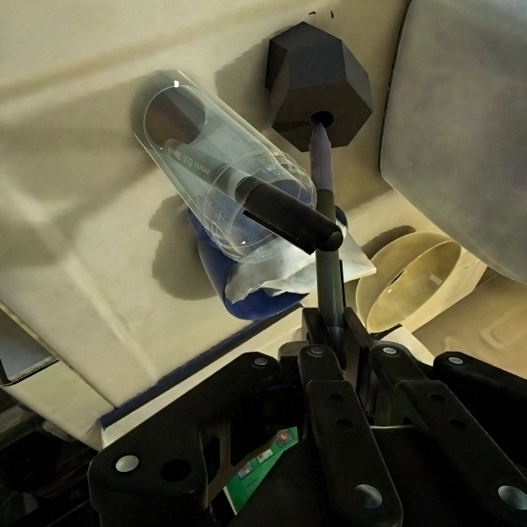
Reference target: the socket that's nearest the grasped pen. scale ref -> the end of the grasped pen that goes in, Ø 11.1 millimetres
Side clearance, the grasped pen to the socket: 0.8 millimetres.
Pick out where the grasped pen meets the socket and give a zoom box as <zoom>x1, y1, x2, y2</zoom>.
<zoom>270, 90, 370, 190</zoom>
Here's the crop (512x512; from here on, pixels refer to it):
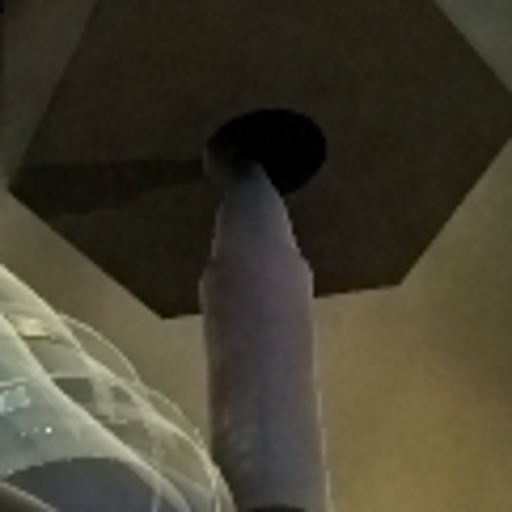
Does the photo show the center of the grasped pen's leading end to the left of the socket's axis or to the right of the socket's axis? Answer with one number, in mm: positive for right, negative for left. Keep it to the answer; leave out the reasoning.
-1.8
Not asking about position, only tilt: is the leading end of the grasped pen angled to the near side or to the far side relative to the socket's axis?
Far side
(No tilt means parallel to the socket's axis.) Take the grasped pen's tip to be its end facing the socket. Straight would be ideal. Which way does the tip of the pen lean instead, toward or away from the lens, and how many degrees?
Away from the lens, 3°
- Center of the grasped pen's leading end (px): [248, 169]
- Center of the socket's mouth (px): [264, 155]
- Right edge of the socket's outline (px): [327, 146]
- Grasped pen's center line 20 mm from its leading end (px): [257, 313]
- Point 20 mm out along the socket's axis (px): [278, 305]
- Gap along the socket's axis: 1.8 mm
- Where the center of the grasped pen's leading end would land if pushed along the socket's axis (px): [247, 156]
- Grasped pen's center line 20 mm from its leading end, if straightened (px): [261, 320]
